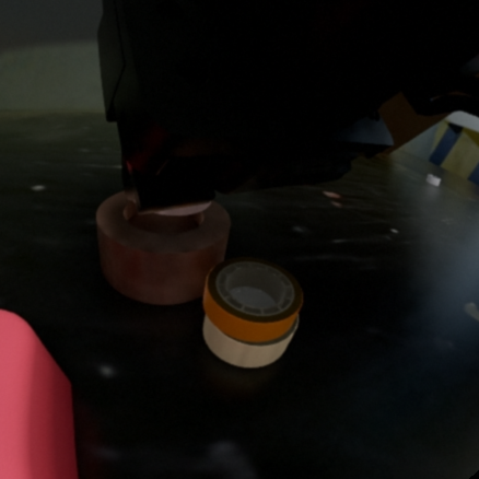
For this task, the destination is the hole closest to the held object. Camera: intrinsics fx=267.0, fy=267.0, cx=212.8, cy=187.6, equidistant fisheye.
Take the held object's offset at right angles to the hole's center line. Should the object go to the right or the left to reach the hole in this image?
The left
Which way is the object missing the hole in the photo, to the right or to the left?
It's missing it to the right.
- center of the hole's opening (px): (163, 212)
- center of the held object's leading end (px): (171, 197)
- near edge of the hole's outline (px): (162, 233)
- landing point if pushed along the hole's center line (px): (170, 213)
